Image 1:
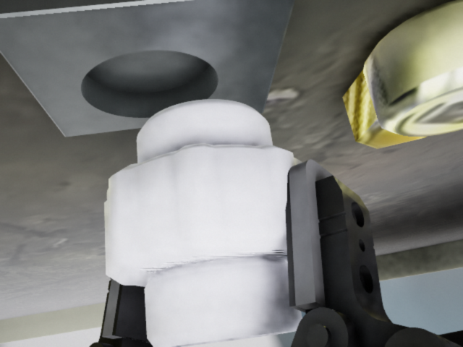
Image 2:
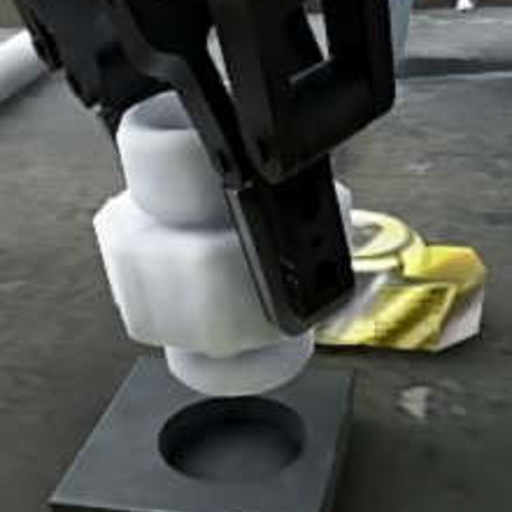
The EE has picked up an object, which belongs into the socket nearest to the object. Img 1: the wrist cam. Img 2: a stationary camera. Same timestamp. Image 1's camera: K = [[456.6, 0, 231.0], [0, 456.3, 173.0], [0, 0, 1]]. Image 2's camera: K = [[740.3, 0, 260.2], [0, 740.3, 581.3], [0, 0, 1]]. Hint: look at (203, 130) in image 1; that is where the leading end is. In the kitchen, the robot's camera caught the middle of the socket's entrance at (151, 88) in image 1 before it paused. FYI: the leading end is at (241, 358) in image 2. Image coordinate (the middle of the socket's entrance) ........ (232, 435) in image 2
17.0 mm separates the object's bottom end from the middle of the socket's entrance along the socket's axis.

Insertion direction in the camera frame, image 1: [-0.16, -0.94, 0.29]
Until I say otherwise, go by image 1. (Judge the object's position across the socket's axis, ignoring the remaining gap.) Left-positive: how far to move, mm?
15.0 mm
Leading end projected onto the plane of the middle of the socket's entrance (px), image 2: (245, 408)
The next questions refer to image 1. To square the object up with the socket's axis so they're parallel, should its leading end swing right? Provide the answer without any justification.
No
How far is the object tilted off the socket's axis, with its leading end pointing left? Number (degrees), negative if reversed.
-2
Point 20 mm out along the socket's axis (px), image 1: (158, 143)
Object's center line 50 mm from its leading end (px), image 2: (215, 176)
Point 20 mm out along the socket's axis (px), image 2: (227, 375)
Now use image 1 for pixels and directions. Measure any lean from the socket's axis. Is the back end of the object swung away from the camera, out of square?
No
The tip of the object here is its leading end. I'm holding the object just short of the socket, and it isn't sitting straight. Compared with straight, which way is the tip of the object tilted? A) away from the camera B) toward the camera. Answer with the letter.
A
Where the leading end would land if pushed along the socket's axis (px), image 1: (196, 84)
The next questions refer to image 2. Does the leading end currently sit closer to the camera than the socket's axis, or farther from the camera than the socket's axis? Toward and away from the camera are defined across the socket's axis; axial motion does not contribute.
Farther
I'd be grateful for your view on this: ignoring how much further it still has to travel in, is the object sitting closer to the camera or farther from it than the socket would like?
farther
